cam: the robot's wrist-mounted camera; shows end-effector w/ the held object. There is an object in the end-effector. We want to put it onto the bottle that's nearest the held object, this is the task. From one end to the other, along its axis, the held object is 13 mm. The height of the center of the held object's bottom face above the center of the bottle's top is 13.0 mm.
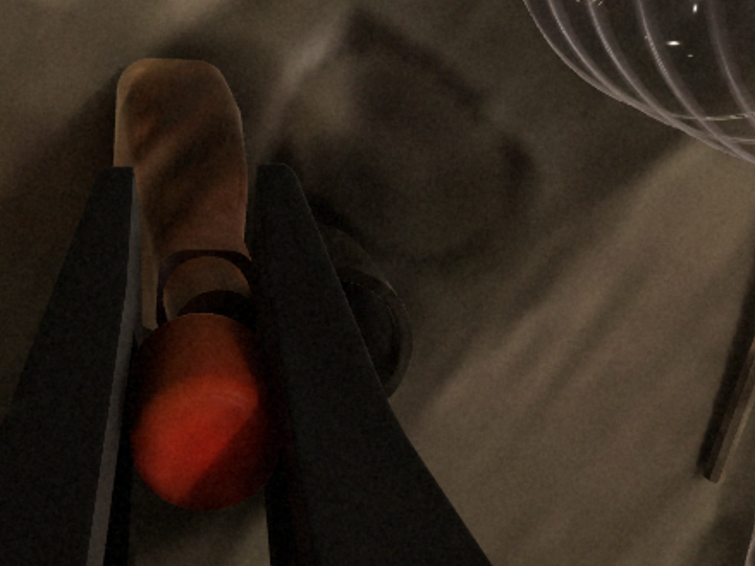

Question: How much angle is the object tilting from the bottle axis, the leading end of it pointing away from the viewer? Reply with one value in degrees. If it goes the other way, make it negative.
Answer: 1.9
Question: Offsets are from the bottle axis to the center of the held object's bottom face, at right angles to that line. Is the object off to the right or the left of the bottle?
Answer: It's off to the left.
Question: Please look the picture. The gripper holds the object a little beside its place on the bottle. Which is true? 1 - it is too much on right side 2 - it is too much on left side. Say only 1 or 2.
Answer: 2
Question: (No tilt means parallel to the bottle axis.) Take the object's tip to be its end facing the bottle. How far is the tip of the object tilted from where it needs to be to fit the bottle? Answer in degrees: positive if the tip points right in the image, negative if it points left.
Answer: +5.1°
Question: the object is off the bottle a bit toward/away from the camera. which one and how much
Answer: toward, 3 mm
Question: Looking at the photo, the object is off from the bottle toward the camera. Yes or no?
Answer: Yes
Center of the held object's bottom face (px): [201, 373]
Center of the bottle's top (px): [218, 332]
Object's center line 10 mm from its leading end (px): [204, 429]
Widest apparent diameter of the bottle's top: 93 px
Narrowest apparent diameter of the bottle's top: 84 px
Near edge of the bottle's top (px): [205, 291]
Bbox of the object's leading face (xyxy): [129, 307, 271, 437]
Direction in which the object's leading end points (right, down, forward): [-0.02, -0.30, 0.95]
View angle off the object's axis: 26.3 deg
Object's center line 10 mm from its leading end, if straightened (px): [216, 429]
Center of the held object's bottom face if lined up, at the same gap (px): [238, 393]
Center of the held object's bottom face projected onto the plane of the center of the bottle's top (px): [184, 314]
